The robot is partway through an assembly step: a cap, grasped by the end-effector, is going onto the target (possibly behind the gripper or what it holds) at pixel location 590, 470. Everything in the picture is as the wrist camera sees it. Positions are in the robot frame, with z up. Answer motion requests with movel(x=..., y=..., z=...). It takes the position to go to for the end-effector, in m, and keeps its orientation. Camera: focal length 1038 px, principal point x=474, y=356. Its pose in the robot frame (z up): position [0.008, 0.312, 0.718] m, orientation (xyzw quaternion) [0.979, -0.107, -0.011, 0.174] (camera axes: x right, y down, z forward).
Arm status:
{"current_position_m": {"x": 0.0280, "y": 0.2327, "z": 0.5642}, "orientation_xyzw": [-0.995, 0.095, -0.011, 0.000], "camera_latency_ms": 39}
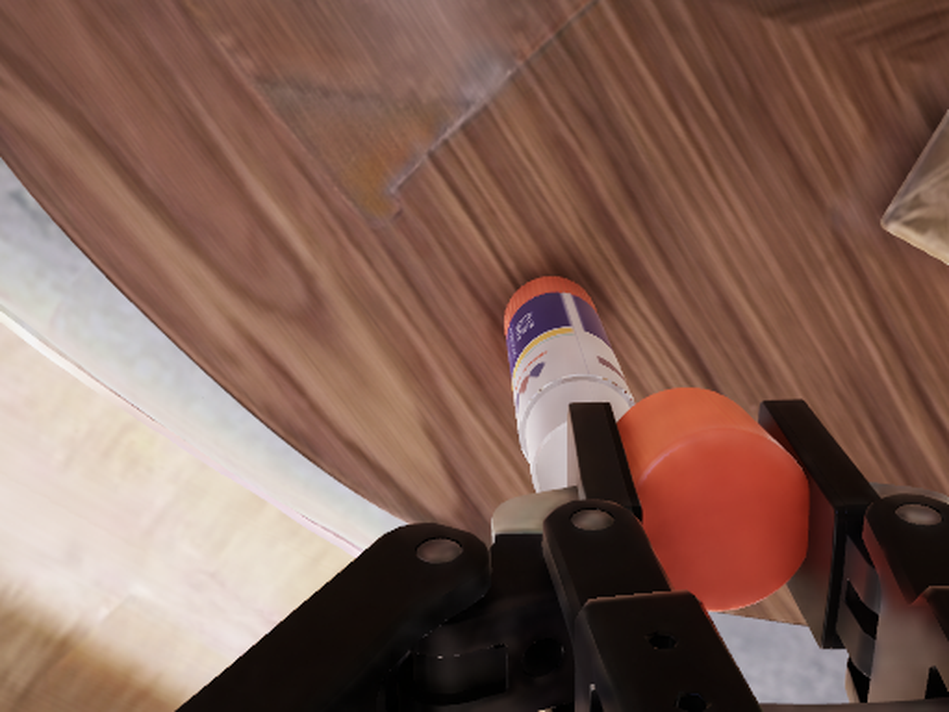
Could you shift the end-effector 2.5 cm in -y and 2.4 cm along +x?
movel(x=0.0520, y=0.2077, z=0.5642)
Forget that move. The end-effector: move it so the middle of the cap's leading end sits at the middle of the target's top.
movel(x=0.0145, y=0.2161, z=0.5264)
